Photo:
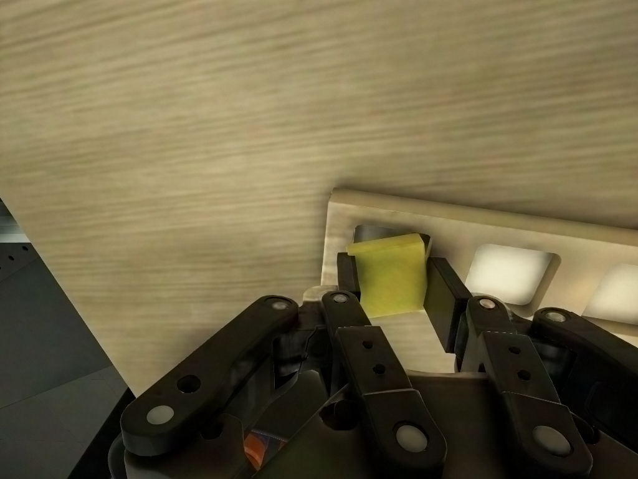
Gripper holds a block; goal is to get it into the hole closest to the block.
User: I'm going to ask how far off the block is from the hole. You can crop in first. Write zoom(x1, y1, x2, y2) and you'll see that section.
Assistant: zoom(320, 180, 470, 330)
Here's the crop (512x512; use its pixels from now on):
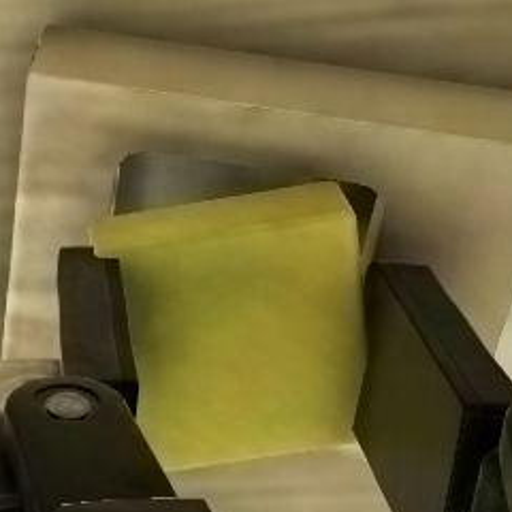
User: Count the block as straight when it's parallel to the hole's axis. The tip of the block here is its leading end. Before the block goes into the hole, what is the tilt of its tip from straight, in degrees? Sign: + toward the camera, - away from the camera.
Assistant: -12°
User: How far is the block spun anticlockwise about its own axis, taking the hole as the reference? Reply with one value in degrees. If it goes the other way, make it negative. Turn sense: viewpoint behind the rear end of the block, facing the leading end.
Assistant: 15
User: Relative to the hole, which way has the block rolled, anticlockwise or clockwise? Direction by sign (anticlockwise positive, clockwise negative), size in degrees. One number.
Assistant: 15
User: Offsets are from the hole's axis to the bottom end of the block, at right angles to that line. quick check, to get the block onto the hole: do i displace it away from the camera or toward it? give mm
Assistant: away from the camera, 1.6 mm
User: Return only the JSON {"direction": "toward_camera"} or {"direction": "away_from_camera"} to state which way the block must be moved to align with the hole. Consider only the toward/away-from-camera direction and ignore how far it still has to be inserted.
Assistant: {"direction": "away_from_camera"}
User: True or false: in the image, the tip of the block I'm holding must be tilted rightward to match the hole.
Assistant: True
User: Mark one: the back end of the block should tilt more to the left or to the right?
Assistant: left
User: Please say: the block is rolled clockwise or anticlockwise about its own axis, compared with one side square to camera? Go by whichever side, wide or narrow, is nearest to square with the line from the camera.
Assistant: Clockwise
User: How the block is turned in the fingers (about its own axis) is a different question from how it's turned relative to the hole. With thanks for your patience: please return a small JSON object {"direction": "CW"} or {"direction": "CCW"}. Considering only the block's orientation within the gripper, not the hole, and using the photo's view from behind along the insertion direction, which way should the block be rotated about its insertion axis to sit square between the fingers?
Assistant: {"direction": "CW"}
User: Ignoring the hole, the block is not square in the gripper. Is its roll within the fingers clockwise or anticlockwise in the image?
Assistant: Anticlockwise
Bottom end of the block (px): (225, 310)
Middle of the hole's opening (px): (230, 283)
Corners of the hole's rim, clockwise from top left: (118, 146), (392, 189), (332, 409), (88, 366)
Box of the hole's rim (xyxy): [88, 146, 392, 409]
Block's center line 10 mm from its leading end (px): (238, 348)
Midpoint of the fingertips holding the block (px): (231, 325)
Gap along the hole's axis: 0.0078 m
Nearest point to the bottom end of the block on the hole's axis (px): (227, 320)
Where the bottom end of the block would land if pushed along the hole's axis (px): (229, 273)
